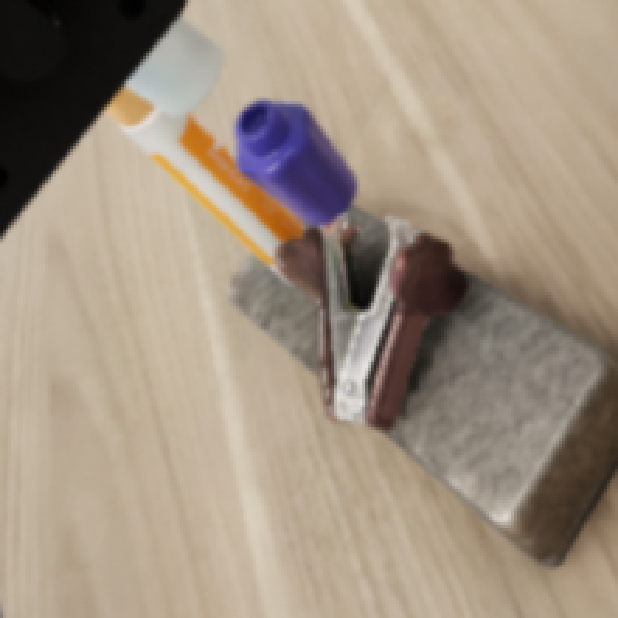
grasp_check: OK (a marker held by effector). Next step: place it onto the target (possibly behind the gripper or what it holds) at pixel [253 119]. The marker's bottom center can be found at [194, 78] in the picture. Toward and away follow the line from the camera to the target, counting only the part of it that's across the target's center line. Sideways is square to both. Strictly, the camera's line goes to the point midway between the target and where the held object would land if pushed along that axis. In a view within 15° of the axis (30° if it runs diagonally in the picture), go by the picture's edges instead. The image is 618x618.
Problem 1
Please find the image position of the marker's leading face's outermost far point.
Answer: [179, 63]
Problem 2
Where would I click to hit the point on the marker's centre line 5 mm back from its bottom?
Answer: [176, 66]
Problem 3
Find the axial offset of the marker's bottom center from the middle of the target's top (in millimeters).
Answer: 16.9 mm
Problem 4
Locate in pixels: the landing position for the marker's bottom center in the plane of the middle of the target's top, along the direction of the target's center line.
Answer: [241, 127]
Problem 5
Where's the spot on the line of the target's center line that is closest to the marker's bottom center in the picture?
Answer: [206, 70]
